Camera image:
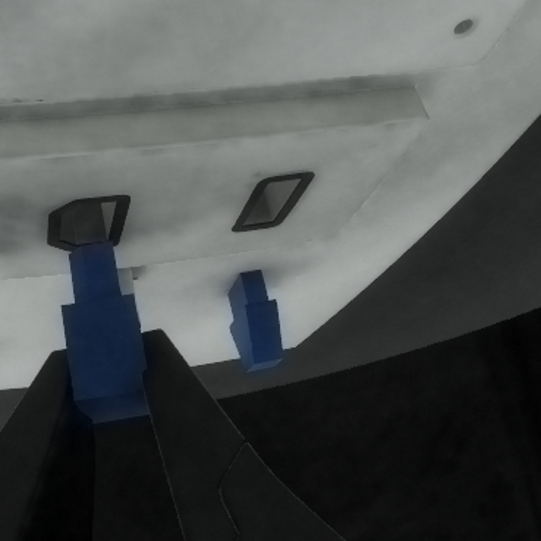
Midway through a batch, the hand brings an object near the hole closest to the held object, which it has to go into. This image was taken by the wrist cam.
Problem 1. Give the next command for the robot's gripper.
Tilt the object's rear end 3° to the far side, pivoting on its leading end. Turn it 8° clockwise, as seen from its rear end. Move the object 0.002 m to the near side. Then slide it straight in.
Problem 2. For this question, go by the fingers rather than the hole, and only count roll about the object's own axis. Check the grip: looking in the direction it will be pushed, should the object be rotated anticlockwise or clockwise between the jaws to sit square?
It should be rotated anticlockwise between the jaws.
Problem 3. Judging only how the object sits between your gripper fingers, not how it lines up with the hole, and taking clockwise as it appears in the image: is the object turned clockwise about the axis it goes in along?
Yes
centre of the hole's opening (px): [86, 226]
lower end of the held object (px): [94, 264]
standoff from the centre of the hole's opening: 0.007 m
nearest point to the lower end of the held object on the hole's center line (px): [92, 261]
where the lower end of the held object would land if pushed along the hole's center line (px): [88, 229]
